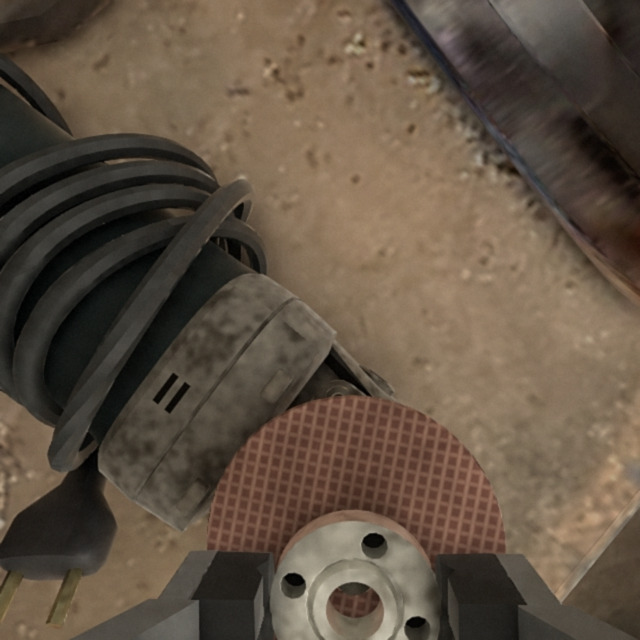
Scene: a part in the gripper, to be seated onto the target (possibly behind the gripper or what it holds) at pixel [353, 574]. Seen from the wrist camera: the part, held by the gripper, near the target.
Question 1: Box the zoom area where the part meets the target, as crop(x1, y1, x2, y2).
crop(180, 370, 450, 640)
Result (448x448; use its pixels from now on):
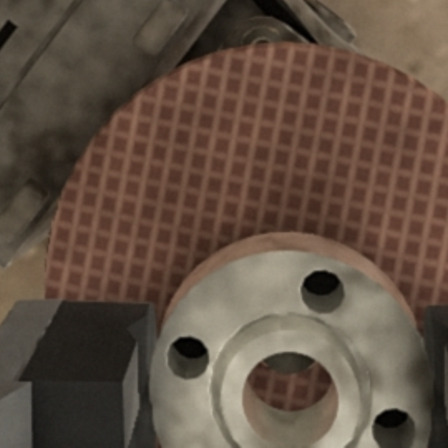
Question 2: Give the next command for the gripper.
Shift the part 2.2 mm toward the camera. Then slide it straight on.
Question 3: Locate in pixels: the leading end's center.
(289, 366)
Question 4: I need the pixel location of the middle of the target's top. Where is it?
(288, 339)
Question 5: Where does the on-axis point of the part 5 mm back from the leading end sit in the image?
(290, 394)
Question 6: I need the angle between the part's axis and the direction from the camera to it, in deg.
30°
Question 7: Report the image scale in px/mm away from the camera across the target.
8.9
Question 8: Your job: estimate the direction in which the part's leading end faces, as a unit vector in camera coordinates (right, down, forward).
[0.06, 0.01, 1.00]
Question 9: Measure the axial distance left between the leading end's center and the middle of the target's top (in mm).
1.4 mm
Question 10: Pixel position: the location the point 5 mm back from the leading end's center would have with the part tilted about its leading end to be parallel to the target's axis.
(289, 393)
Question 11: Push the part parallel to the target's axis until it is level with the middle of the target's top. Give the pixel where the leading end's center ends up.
(289, 359)
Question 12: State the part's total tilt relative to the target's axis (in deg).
1°
